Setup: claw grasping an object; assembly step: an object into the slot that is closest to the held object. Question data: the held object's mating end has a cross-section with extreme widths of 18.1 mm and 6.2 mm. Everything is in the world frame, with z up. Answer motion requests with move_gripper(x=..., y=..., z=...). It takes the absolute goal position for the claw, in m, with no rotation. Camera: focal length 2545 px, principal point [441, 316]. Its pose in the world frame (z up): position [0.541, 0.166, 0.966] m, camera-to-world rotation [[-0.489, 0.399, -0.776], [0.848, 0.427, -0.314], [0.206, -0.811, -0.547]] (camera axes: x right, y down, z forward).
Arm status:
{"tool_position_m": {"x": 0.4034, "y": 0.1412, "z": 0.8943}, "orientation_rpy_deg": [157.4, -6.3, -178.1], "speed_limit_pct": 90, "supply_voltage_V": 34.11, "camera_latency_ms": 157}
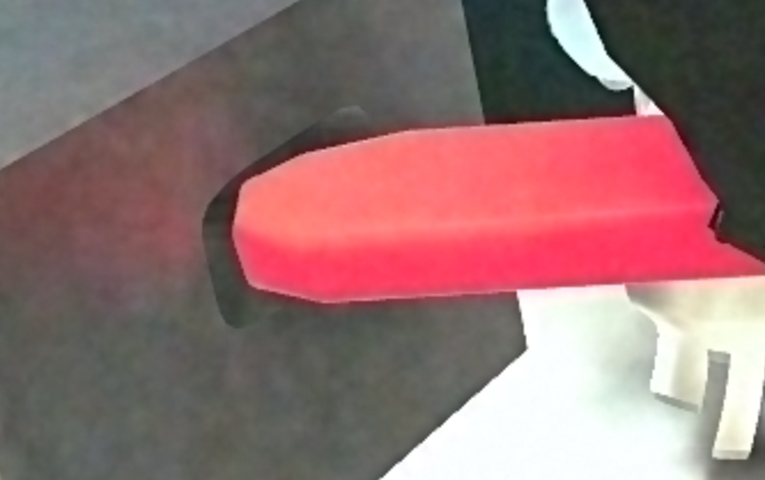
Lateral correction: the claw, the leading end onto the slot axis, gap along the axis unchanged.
move_gripper(x=0.3962, y=0.1424, z=0.8918)

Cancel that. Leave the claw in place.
move_gripper(x=0.4034, y=0.1412, z=0.8943)
